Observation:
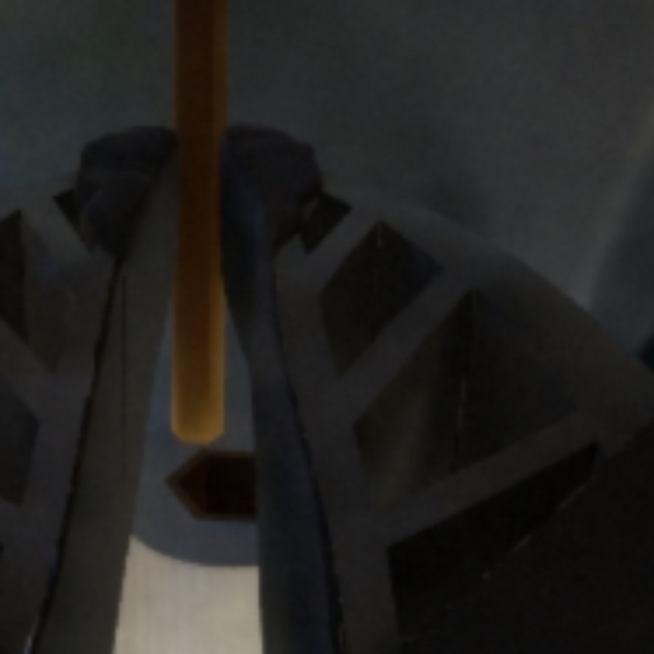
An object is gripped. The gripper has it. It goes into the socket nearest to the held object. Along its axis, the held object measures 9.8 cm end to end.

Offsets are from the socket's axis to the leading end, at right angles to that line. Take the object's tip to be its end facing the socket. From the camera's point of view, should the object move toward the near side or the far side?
Toward the far side.
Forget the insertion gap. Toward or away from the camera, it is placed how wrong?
Too much toward the camera
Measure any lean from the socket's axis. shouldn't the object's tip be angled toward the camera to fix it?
no
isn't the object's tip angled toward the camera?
yes
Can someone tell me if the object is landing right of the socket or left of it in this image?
It's landing left of it.
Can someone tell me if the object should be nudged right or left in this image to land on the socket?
It should be nudged right.
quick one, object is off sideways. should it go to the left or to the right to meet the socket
to the right
